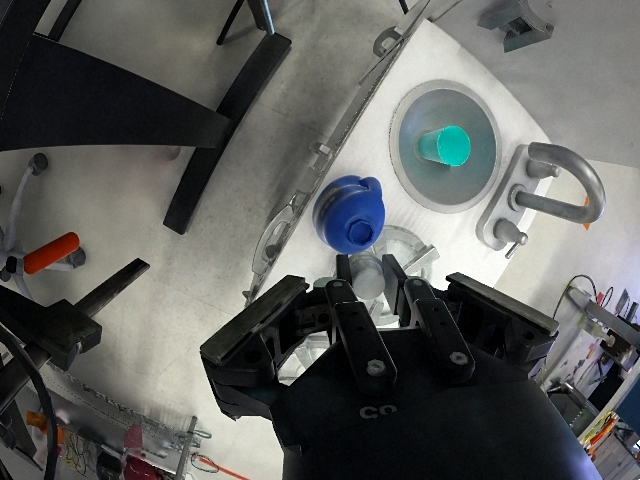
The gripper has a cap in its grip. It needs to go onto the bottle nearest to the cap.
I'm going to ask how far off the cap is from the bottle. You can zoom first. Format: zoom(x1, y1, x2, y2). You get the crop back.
zoom(320, 200, 420, 300)
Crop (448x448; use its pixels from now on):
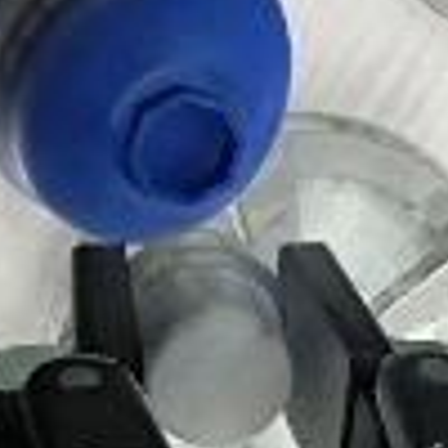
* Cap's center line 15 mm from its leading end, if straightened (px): (220, 351)
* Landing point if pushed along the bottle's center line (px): (148, 233)
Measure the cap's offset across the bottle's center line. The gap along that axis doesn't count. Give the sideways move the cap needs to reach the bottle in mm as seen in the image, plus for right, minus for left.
+6.2 mm
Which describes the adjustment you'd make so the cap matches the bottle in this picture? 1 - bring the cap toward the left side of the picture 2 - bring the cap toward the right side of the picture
2
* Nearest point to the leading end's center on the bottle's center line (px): (241, 212)
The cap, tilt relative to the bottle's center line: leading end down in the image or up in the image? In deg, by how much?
1° up
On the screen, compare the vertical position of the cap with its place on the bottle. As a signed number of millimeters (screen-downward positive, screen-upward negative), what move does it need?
-13.9 mm
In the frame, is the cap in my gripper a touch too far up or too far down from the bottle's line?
down
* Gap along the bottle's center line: 31.3 mm
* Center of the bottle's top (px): (188, 151)
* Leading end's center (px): (193, 307)
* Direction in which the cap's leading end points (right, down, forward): [-0.01, -0.32, 0.95]
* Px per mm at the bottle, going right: 6.0
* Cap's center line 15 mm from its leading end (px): (210, 354)
